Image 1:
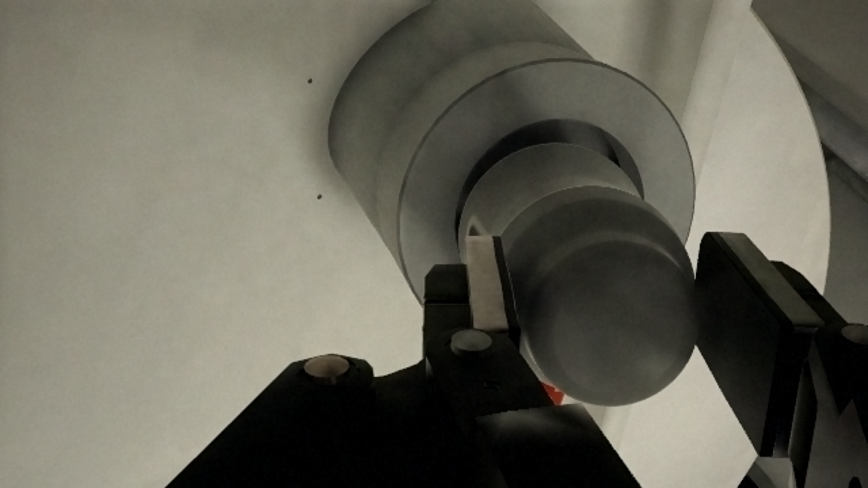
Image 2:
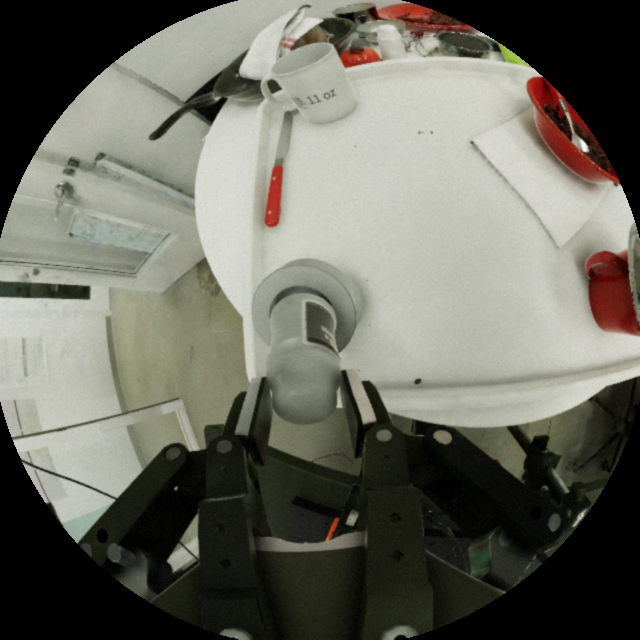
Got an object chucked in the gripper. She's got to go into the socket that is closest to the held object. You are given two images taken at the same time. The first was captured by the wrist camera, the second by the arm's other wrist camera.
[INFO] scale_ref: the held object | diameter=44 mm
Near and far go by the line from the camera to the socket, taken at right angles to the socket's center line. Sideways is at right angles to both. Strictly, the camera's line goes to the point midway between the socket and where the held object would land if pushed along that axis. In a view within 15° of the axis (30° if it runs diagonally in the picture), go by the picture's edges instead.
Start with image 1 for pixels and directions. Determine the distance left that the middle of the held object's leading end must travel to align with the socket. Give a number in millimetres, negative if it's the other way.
-3

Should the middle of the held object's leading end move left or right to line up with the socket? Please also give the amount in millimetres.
3 mm right

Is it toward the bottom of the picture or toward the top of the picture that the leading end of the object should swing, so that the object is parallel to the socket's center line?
Up

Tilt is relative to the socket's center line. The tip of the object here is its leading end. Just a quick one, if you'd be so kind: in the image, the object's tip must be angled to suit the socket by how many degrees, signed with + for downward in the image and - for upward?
-7°

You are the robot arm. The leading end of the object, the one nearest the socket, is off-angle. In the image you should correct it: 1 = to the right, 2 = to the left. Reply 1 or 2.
2

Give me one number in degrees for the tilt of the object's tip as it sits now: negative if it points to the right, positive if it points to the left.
-12°

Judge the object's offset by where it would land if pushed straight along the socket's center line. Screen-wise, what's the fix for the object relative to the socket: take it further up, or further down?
Take it further up on the screen.
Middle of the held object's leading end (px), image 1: [552, 236]
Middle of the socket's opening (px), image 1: [551, 217]
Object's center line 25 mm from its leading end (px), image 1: [570, 262]
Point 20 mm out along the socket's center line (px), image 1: [582, 244]
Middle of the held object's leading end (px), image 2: [303, 322]
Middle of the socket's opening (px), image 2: [301, 318]
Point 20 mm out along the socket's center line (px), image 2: [294, 331]
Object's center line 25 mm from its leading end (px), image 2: [303, 345]
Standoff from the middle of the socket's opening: 9 mm
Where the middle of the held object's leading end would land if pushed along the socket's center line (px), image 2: [305, 316]
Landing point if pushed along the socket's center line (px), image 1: [539, 224]

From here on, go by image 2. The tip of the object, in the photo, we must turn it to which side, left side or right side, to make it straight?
right

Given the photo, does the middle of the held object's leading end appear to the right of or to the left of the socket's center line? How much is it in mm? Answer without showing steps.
2 mm right

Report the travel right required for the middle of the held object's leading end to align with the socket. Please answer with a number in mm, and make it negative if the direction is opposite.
-2

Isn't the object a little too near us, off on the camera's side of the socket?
Yes

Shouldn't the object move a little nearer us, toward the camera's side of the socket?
No
